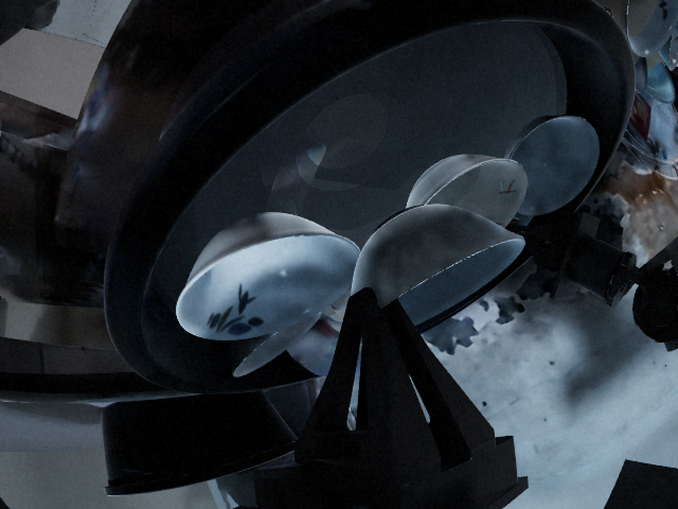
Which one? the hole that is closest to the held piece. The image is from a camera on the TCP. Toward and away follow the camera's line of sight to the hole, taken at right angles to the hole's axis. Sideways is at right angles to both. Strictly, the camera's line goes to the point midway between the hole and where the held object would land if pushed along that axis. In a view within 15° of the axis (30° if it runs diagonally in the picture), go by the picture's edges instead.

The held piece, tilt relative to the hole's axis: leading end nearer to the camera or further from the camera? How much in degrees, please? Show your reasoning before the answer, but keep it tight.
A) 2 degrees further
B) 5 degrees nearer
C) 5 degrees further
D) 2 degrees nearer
If it were straight, the held piece would be seen about 64° from end-on
It's seen about 66° from end-on
Its tail end leans 66 - 64 = 2° further from the camera, so its leading end points nearer to the camera
So: D
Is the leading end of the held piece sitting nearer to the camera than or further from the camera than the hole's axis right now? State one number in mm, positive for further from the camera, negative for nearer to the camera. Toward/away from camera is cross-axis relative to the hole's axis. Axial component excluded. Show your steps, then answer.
Leading end at [401, 228], hole at [355, 146]
Gap along the axis ≈ 67.5 mm
Pushed straight in, it lands at [353, 157]
Its miss has a component of 7.9 px further from the camera
Scale that way ≈ 0.96 px/mm
Offset = 7.9 / 0.96 = 8.2 mm
So: 8.2
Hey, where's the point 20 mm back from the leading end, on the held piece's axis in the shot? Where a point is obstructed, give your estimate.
[417, 256]
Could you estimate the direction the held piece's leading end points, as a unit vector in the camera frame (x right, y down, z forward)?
[-0.38, -0.82, 0.43]
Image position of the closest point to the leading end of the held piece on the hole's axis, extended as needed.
[406, 217]
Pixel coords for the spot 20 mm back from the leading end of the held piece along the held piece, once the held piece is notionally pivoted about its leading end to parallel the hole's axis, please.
[418, 255]
